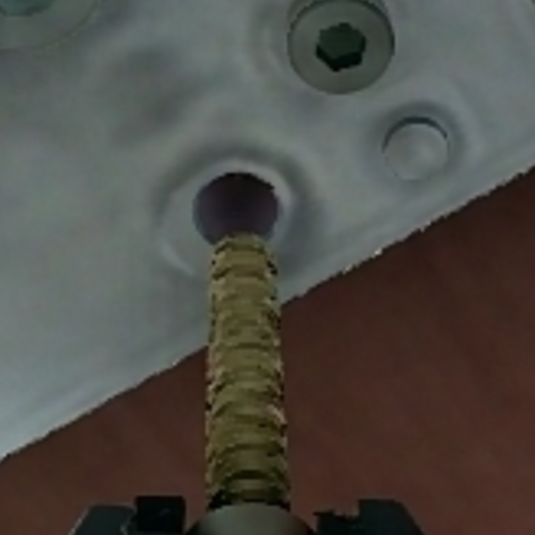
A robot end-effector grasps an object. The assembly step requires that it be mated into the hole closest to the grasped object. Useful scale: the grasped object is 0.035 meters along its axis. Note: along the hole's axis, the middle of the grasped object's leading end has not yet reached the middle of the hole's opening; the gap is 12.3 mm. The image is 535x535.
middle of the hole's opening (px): [237, 211]
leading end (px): [242, 254]
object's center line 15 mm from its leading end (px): [245, 386]
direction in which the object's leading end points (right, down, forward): [-0.03, -0.38, 0.93]
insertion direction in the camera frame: [-0.01, -0.31, 0.95]
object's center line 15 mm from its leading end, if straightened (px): [240, 373]
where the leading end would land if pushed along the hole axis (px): [243, 175]

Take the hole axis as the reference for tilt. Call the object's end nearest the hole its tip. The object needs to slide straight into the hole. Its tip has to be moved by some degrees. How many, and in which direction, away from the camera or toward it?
4 degrees, away from the camera.

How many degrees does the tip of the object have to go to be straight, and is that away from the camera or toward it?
4°, away from the camera

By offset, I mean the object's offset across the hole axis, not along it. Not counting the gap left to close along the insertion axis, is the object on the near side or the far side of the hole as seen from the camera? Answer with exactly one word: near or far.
near
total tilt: 4 degrees
